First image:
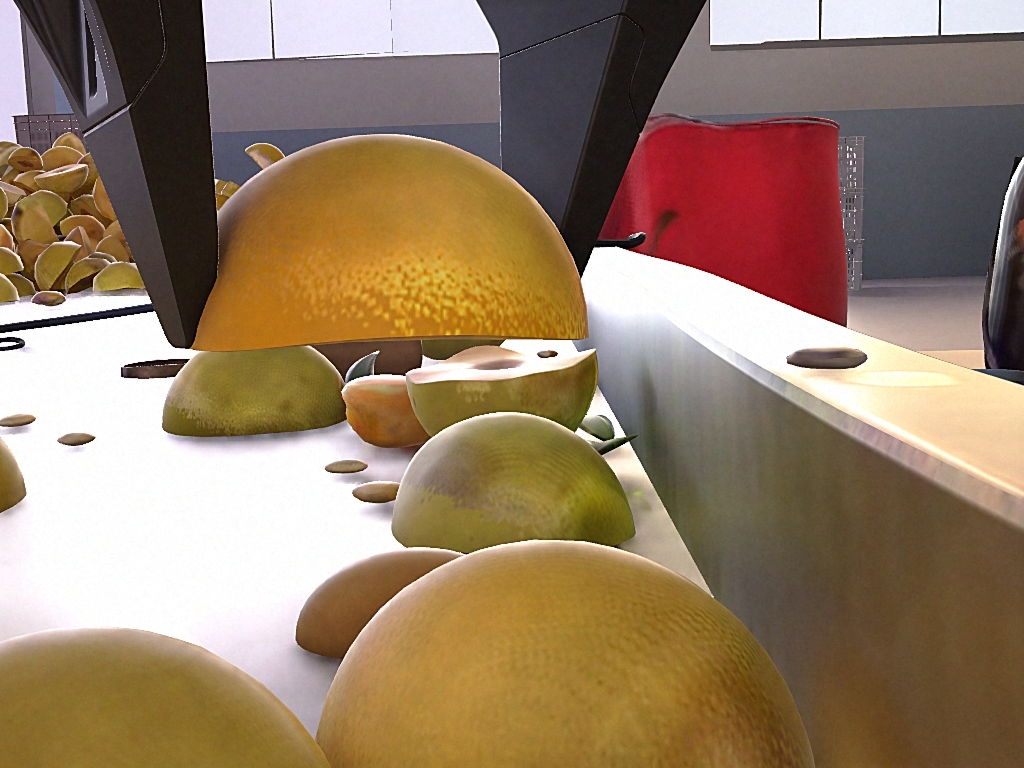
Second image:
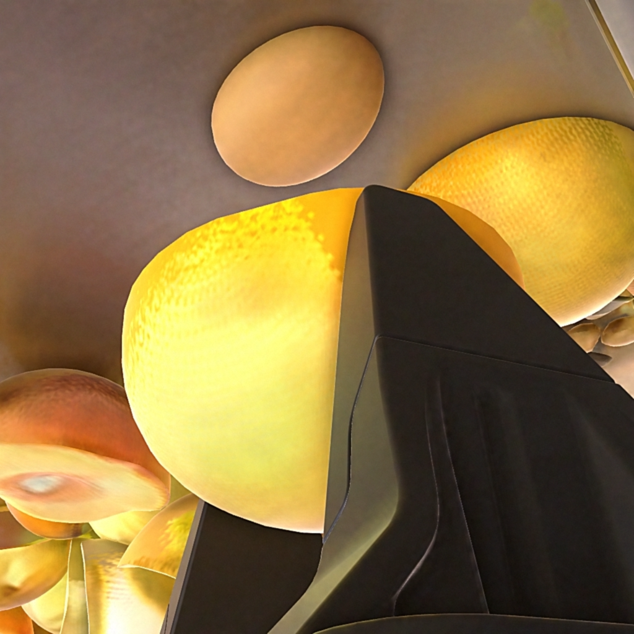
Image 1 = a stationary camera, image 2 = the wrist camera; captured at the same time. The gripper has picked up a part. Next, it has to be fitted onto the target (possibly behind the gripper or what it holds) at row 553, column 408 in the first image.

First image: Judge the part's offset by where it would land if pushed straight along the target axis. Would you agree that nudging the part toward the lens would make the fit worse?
Yes
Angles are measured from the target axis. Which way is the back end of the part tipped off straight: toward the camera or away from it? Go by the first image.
The back end is tipped away from the camera.
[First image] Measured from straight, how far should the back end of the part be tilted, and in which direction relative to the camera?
4°, toward the camera
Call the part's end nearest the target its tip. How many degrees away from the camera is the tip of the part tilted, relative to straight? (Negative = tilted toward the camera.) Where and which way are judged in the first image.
-4°
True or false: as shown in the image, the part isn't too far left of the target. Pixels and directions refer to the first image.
False
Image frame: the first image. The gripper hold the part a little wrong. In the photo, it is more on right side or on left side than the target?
Left side
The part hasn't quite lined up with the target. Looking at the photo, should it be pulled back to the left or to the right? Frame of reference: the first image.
It should be pulled back to the right.
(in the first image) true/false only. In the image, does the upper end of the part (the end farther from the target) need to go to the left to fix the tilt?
true
